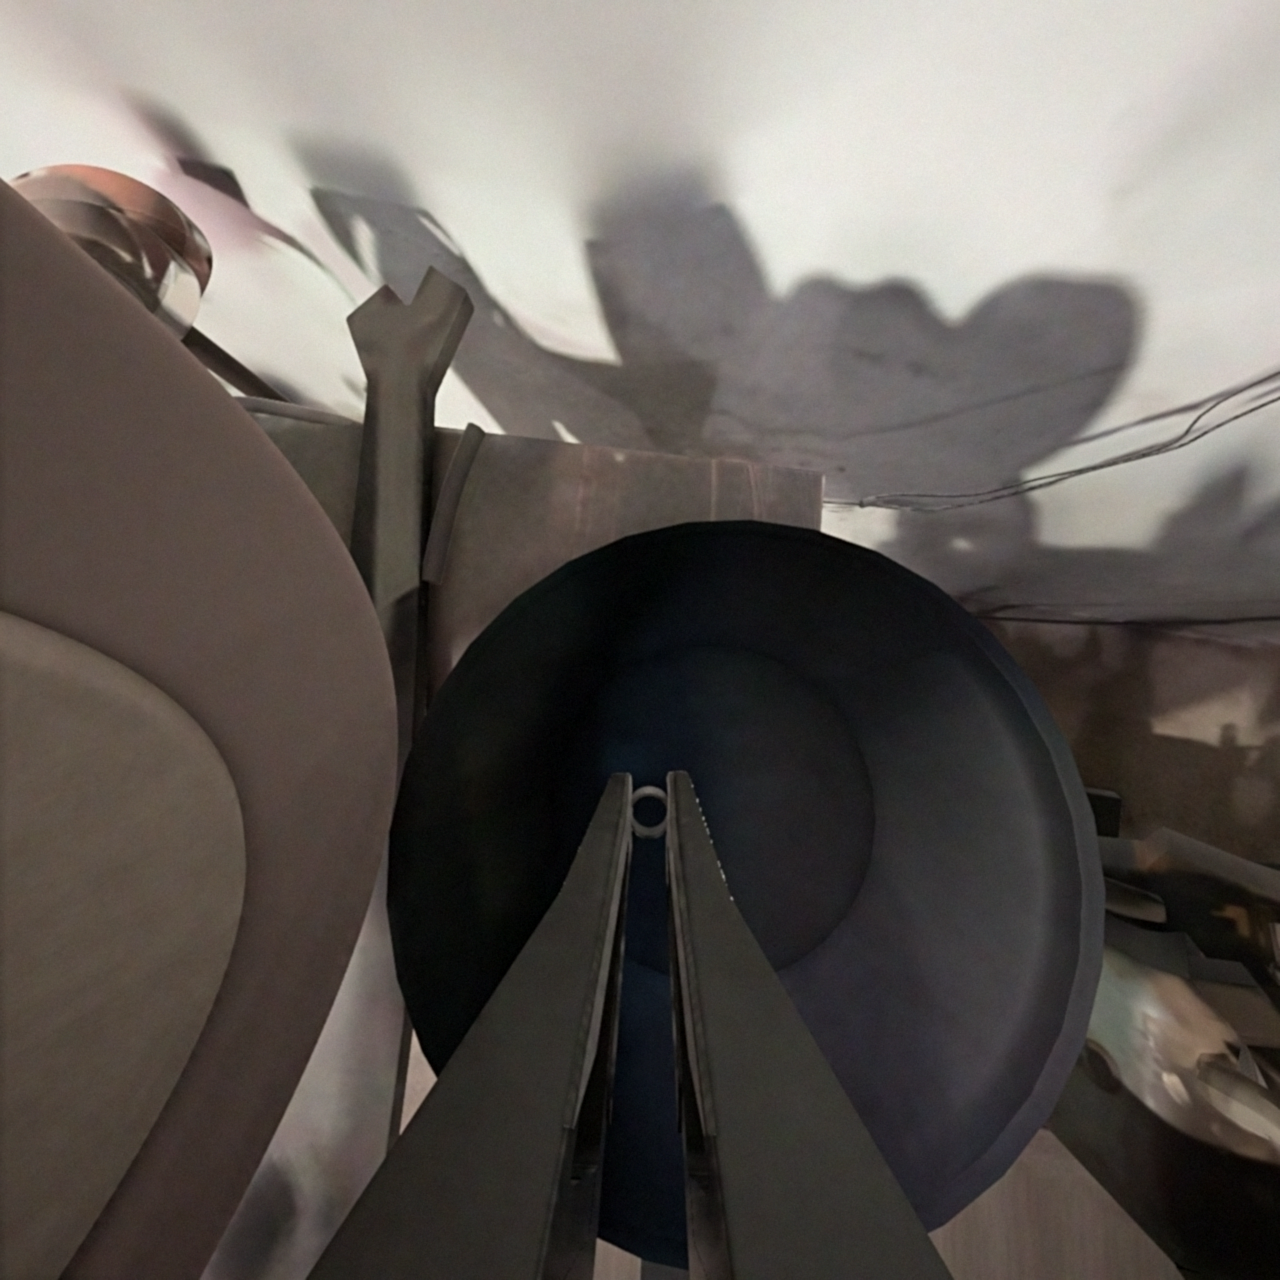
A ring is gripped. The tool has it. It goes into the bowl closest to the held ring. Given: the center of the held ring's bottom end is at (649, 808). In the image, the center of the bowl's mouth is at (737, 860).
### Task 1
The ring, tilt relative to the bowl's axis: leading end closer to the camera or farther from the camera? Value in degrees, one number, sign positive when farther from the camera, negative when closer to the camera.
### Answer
0
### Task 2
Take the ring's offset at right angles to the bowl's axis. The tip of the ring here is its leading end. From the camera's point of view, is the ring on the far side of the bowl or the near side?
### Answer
The near side
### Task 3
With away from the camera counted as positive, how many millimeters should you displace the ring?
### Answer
19.8 mm
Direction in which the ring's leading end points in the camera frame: [0.04, 0.09, 0.99]
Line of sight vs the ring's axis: 19 degrees
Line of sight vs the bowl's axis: 27 degrees
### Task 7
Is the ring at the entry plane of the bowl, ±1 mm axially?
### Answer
Yes
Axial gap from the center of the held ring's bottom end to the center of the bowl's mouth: 0.6 mm
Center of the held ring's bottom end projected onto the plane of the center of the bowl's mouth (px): (649, 807)
